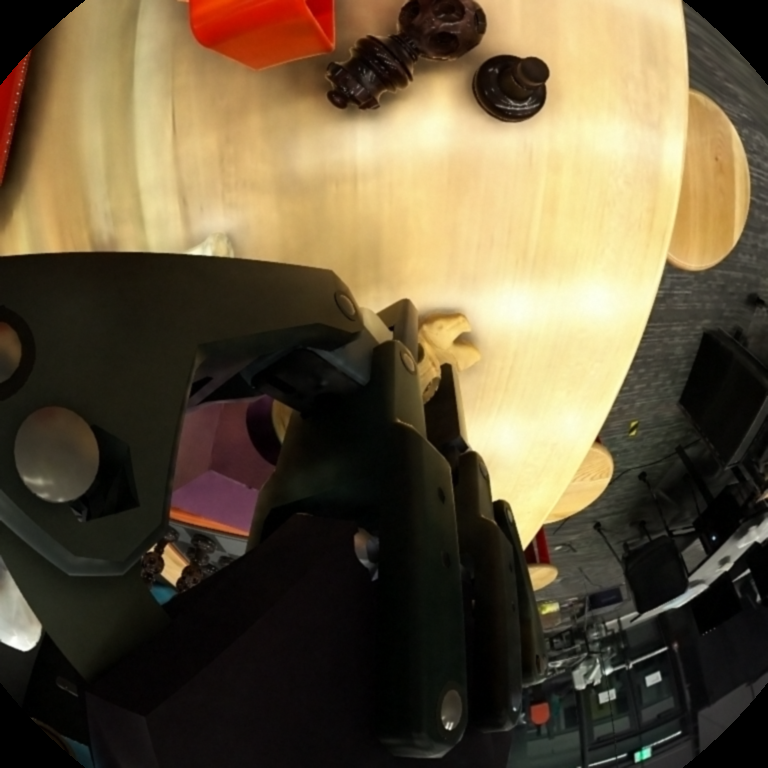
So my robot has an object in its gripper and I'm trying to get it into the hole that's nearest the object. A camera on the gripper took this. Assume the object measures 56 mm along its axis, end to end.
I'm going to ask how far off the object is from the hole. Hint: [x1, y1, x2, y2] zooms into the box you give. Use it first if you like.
[120, 240, 470, 590]
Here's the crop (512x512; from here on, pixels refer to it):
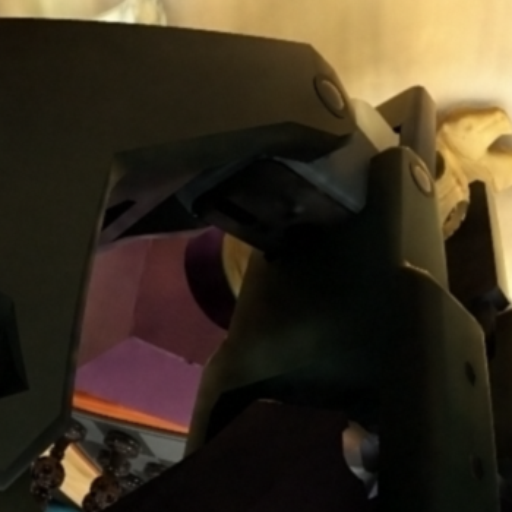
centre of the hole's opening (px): [234, 278]
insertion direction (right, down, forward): [-0.81, 0.45, 0.38]
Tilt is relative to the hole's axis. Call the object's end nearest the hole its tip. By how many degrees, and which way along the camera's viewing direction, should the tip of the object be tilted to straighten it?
4° away from the camera
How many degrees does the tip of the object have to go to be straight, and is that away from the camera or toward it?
4°, away from the camera
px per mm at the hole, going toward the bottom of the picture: 3.6
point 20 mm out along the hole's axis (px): [284, 249]
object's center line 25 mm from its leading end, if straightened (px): [338, 235]
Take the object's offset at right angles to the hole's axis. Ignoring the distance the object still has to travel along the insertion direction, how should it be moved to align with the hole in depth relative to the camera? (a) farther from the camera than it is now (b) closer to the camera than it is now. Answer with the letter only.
a
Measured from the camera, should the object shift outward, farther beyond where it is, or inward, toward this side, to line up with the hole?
Outward
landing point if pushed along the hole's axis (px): [228, 296]
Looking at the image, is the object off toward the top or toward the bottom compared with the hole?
It's off toward the bottom of the image.
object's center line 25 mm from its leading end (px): [340, 233]
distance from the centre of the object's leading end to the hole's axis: 6.6 mm
